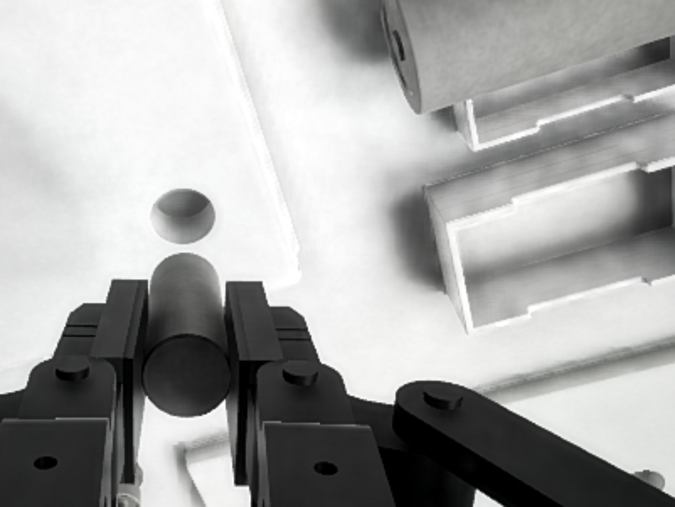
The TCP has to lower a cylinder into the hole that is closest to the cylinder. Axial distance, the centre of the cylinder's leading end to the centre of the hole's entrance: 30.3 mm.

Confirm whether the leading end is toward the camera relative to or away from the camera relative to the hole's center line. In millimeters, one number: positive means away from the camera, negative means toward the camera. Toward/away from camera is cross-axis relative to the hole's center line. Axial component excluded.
-0.2
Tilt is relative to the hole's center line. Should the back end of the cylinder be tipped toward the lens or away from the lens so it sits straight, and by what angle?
Away from the lens, 17°
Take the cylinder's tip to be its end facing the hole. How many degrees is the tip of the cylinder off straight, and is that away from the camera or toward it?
17°, away from the camera
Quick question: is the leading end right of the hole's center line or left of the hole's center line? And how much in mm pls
left, 0.1 mm
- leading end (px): x=184, y=285
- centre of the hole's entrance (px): x=182, y=217
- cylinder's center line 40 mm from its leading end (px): x=186, y=356
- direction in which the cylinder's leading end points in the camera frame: [0.01, -0.30, 0.95]
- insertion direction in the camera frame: [0.00, -0.56, 0.83]
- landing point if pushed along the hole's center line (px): x=182, y=216
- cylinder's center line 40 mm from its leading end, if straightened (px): x=189, y=408
